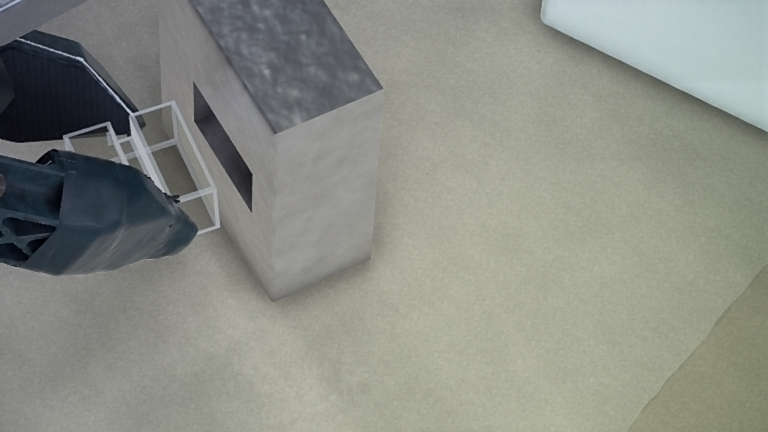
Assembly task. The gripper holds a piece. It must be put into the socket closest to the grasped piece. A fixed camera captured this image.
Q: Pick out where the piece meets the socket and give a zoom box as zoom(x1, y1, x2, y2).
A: zoom(90, 0, 370, 280)
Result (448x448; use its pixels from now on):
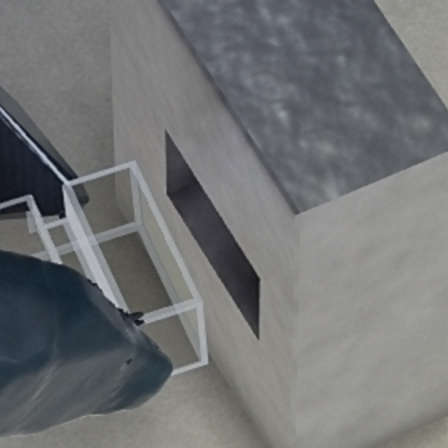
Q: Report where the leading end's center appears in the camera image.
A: [171, 261]
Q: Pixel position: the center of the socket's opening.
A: [212, 235]
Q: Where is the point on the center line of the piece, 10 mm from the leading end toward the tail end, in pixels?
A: [108, 282]
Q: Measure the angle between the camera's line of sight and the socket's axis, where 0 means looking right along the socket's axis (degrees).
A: 75
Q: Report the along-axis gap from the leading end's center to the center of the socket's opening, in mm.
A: 6.3
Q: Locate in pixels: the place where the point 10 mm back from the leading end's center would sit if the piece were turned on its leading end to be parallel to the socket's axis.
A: [111, 287]
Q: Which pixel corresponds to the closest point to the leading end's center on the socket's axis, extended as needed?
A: [174, 251]
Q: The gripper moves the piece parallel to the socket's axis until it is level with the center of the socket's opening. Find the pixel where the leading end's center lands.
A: [209, 245]
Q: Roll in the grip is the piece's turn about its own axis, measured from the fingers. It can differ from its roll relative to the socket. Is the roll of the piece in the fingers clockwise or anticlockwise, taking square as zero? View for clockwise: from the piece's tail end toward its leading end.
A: Anticlockwise
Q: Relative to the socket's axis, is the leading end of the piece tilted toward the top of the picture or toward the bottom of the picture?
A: Down
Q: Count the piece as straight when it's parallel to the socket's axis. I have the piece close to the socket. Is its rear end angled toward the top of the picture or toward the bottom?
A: Top
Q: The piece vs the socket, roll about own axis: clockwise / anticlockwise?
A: Anticlockwise
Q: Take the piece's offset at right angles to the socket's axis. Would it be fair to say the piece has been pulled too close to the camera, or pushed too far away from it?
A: pushed
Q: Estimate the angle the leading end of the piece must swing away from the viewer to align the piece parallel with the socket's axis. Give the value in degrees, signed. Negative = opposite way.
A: 5
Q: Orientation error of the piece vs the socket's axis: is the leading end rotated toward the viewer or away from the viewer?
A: Toward
